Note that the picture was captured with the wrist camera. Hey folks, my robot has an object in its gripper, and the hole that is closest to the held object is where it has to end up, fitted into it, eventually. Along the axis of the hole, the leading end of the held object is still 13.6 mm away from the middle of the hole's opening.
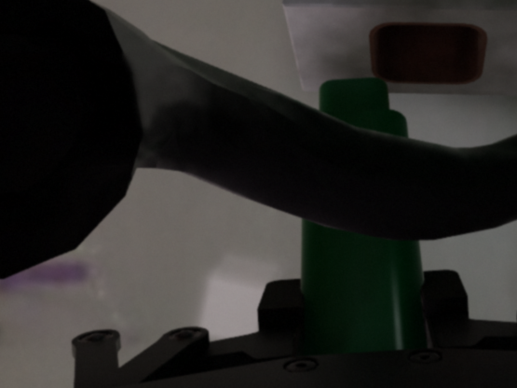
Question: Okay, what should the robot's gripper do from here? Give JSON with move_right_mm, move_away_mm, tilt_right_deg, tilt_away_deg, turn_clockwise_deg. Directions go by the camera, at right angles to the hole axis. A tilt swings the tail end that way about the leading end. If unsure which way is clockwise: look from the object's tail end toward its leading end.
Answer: {"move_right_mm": 17.3, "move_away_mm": 0.0, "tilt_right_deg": -6, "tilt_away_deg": 15, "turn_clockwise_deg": -1}
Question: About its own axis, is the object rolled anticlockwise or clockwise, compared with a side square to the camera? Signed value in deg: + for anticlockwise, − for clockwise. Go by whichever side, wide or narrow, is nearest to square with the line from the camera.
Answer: 0.8
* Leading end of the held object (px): x=354, y=100
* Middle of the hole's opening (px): x=427, y=55
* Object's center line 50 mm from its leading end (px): x=363, y=285
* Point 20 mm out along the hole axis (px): x=426, y=127
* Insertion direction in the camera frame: [0.04, -0.87, 0.50]
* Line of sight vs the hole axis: 57.9°
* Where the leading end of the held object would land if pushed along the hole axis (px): x=357, y=52
